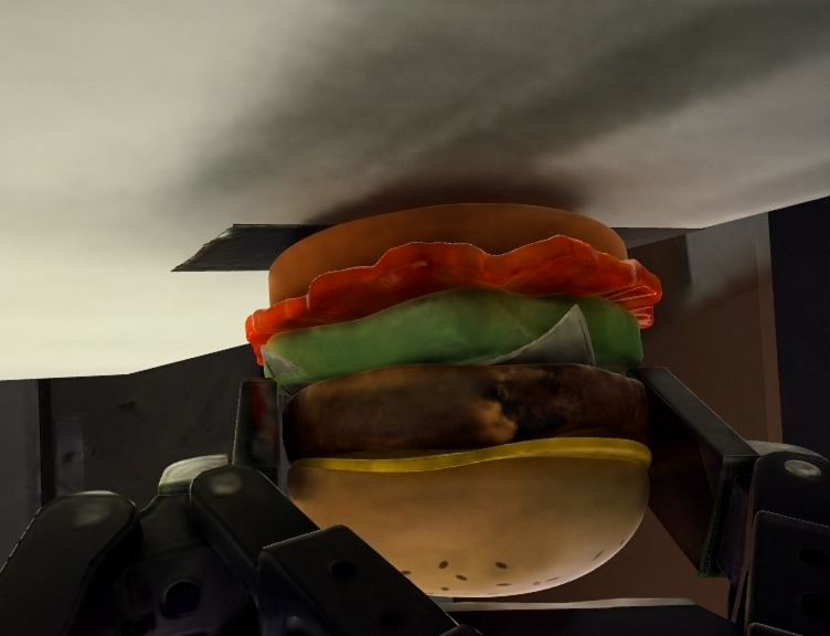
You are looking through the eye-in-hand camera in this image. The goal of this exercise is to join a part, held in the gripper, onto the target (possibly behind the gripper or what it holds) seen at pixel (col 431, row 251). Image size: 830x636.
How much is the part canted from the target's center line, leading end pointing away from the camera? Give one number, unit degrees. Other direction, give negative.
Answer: +8

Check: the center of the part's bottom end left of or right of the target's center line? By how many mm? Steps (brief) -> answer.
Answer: Leading end at [435, 262], target at [431, 251]
Gap along the axis ≈ 6.9 mm
Pushed straight on, it lands at [432, 228]
Its miss has a component of 2.3 px right
Scale that way ≈ 4.64 px/mm
Offset = 2.3 / 4.64 = 0.5 mm
Answer: Right, 0.5 mm

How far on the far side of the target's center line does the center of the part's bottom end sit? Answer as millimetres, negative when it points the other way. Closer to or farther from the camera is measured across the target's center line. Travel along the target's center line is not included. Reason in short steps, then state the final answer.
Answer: Leading end at [435, 262], target at [431, 251]
Gap along the axis ≈ 6.9 mm
Pushed straight on, it lands at [432, 228]
Its miss has a component of 22.2 px toward the camera
Scale that way ≈ 0.8 px/mm
Offset = 22.2 / 0.8 = 27.7 mm
Answer: -27.7
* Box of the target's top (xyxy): [170, 224, 705, 272]
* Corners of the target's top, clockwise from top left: [170, 272], [232, 224], [705, 229], [558, 267]
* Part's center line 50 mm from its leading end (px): [458, 514]
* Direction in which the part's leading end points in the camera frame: [-0.04, -0.97, 0.24]
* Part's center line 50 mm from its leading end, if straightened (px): [457, 512]
